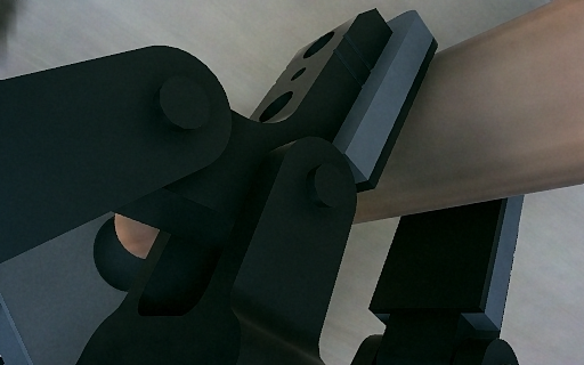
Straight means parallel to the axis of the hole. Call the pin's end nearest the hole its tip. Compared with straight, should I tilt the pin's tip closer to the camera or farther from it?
Closer to the camera.
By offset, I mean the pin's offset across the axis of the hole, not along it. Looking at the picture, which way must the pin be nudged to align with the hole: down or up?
Down
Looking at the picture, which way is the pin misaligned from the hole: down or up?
Up
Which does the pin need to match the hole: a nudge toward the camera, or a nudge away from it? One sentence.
It needs a nudge toward the camera.
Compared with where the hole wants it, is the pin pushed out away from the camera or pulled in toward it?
Pushed out
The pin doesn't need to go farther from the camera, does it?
No, it doesn't.
